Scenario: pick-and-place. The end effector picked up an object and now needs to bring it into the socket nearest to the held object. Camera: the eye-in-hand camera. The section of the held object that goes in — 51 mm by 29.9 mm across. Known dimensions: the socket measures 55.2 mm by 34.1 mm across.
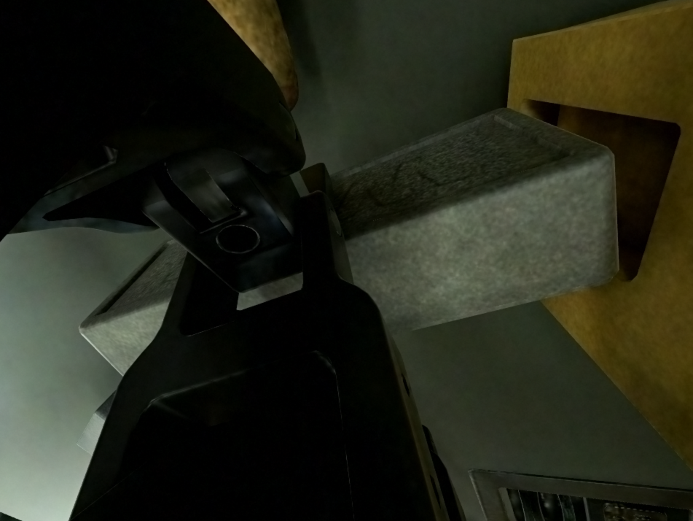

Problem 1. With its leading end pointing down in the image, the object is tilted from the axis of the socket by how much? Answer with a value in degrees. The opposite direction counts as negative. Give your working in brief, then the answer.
Leading end at (555, 176)
50 mm back along its center line: (361, 241)
If it were straight, that would be at (350, 203)
The difference has a component of 40.6 px down in the image
At about 3.69 px/mm, that's 40.6 / 3.69 = 11.0 mm
Its back end leans asin(11.0 / 50) = 13° that way, so its leading end points up in the image
So: -13
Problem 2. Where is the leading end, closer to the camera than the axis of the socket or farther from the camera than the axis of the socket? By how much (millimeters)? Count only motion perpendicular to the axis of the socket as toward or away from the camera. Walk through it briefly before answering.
Leading end at (555, 176), socket at (566, 176)
Gap along the axis ≈ 5.8 mm
Pushed straight in, it lands at (581, 173)
Its miss has a component of 15.2 px closer to the camera
Scale that way ≈ 2.6 px/mm
Offset = 15.2 / 2.6 = 5.8 mm
So: Closer, 5.8 mm
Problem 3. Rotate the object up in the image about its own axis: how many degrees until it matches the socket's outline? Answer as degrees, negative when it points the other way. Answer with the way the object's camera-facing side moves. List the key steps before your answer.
Across its leading end, its midline runs from (548, 118) to (562, 227)
Matched to the socket, that would run from (547, 118) to (563, 228)
So it's rolled about 2° down in the image
So: 2
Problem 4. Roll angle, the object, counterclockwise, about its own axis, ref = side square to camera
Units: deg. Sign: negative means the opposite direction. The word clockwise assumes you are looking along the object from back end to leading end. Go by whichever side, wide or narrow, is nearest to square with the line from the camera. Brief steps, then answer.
Across its leading end, its midline runs from (548, 118) to (562, 227)
Square to the camera, that would run from (536, 120) to (575, 233)
So it's rolled about 27° clockwise
So: -27
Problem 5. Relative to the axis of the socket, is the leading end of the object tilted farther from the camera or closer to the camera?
Closer
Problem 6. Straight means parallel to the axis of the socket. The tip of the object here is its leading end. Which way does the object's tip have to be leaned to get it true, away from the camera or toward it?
Away
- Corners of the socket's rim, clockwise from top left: (522, 98), (685, 118), (632, 291), (511, 202)
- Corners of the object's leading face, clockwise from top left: (507, 104), (621, 142), (626, 281), (522, 193)
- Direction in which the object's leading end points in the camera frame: [0.91, -0.31, -0.28]
